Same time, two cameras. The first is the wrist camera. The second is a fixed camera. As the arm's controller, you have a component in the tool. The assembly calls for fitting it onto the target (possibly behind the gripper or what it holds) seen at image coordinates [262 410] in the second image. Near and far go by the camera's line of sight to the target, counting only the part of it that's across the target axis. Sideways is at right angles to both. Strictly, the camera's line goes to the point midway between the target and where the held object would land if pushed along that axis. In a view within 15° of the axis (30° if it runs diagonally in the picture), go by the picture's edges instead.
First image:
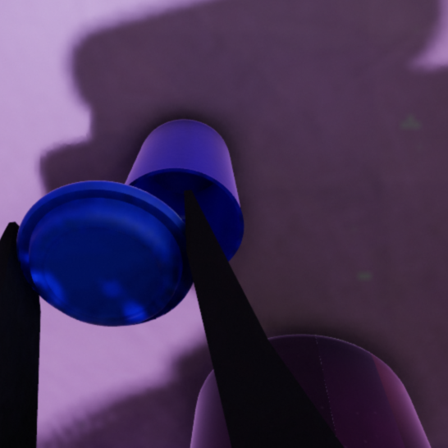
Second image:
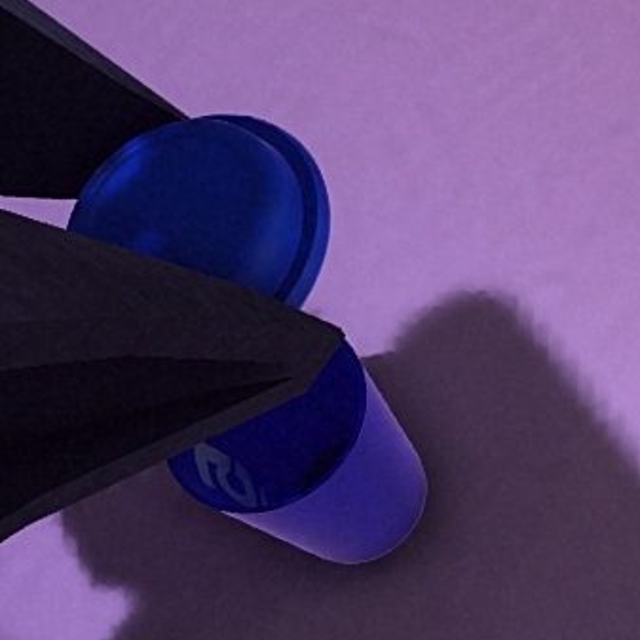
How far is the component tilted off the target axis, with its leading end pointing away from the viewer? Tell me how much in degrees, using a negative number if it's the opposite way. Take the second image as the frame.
-2
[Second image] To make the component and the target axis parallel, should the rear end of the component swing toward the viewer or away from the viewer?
Toward
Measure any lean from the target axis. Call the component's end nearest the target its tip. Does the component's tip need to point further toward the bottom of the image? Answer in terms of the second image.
Yes
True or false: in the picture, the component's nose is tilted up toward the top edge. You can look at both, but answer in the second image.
True
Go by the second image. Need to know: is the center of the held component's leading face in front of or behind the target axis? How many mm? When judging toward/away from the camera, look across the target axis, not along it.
Behind, 10.9 mm
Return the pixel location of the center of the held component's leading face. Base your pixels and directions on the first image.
[106, 253]
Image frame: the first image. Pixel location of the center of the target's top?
[176, 226]
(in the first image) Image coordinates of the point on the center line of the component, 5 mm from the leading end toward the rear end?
[102, 268]
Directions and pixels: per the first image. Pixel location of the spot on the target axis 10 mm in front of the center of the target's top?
[174, 250]
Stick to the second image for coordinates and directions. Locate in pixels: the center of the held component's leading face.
[199, 252]
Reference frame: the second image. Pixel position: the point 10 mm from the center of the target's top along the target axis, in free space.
[226, 378]
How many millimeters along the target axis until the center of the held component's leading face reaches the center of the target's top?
17.5 mm
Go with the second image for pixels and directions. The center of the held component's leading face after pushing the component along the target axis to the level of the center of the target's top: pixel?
[264, 321]
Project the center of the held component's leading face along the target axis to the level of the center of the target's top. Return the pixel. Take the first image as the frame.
[117, 210]
